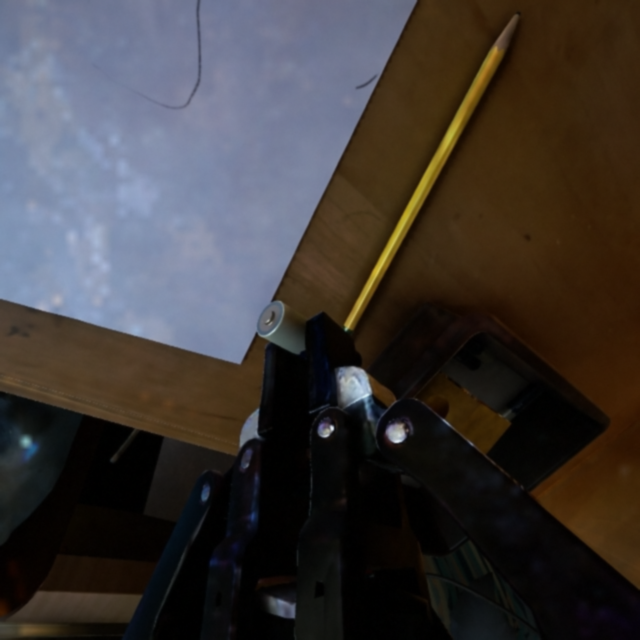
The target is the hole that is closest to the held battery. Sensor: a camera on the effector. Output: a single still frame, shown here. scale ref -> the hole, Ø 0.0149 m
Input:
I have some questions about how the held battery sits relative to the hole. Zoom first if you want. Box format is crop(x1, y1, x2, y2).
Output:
crop(180, 240, 490, 550)
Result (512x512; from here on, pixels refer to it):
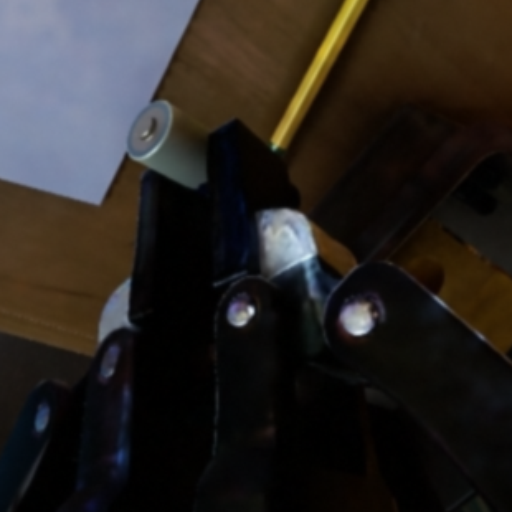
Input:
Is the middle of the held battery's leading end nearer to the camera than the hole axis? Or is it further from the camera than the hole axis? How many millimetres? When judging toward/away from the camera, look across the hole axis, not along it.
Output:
6 mm further
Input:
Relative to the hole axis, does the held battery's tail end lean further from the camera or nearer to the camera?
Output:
nearer
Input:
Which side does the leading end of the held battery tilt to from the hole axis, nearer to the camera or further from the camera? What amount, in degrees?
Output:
14.3° further
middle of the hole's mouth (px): (422, 278)
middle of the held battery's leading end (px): (279, 205)
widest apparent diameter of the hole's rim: 47 px
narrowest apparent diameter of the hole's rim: 41 px
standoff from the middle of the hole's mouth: 57 mm
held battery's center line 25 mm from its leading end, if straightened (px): (208, 165)
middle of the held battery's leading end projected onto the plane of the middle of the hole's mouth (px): (404, 274)
